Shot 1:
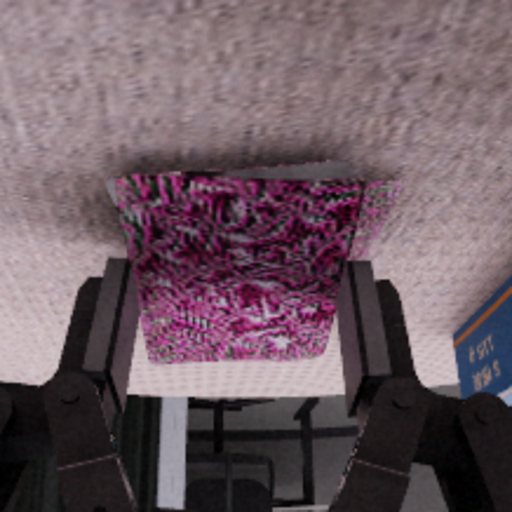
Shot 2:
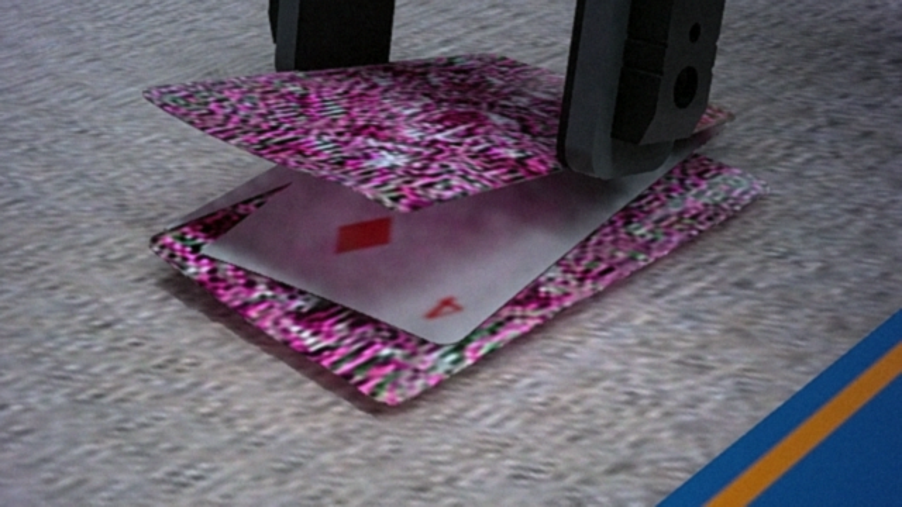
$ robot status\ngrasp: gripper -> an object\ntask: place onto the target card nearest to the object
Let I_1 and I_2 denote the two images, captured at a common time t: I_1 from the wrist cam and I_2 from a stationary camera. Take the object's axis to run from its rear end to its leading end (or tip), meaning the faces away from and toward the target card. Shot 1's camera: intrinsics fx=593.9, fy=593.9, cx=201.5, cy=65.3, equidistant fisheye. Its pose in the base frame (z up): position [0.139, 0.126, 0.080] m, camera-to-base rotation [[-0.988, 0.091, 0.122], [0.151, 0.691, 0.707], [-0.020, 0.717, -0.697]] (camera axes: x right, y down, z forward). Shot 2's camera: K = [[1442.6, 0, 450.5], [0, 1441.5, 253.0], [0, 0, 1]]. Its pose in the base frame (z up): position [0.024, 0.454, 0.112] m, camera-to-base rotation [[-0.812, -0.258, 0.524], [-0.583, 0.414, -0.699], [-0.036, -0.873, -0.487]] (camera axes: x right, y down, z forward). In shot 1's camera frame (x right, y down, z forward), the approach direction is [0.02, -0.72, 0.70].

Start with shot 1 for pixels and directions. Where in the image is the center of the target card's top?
[242, 256]

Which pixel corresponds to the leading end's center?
[240, 284]

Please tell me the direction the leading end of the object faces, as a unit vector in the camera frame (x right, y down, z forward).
[0.02, -0.56, 0.83]

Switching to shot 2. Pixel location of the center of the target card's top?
[461, 171]

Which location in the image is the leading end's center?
[457, 121]

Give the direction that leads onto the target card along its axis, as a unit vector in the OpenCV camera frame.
[0.04, 0.87, 0.49]

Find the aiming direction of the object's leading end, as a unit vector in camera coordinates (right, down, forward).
[-0.11, 0.93, 0.35]

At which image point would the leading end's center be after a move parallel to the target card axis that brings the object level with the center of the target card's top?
[459, 169]

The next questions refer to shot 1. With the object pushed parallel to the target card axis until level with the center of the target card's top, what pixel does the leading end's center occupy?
[239, 256]

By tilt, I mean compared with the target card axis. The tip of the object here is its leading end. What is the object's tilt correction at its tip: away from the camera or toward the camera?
The tip needs 12° toward the camera.

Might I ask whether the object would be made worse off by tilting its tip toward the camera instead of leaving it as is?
No

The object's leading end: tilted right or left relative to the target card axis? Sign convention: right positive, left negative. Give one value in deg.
-1

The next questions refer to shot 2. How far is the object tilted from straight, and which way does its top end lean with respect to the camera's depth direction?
8 degrees, top end away from the camera

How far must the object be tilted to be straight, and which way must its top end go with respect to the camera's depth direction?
8 degrees, top end toward the camera
